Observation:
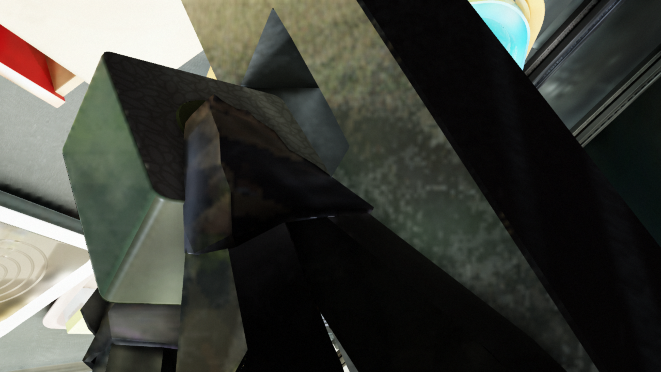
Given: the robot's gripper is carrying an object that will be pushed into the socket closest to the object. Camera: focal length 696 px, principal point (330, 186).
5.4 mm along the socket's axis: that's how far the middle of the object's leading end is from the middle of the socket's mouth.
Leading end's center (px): (291, 197)
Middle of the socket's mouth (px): (288, 112)
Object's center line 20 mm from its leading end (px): (198, 182)
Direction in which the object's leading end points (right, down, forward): [0.77, 0.13, 0.63]
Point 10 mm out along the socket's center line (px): (244, 113)
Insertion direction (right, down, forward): [0.83, -0.07, 0.55]
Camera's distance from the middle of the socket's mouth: 14.3 cm
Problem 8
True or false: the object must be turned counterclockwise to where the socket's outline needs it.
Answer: False
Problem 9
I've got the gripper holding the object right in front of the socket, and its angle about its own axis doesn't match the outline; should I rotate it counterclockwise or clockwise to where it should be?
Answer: Rotate it 9° clockwise.
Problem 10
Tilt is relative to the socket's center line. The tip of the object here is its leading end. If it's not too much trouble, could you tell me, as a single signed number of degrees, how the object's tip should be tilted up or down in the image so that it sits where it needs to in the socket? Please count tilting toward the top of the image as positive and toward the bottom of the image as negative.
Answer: +12°
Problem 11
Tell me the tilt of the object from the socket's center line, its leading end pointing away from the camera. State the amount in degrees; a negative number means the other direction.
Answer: 6
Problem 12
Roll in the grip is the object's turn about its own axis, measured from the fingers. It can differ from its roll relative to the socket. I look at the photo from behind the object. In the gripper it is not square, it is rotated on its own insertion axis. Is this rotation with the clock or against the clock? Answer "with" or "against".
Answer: against
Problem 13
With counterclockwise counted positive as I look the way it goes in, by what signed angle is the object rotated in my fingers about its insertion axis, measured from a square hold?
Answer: 10°
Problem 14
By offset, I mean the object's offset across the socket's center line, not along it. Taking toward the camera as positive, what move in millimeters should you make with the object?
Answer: -9 mm
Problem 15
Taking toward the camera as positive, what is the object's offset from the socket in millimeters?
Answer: 9 mm
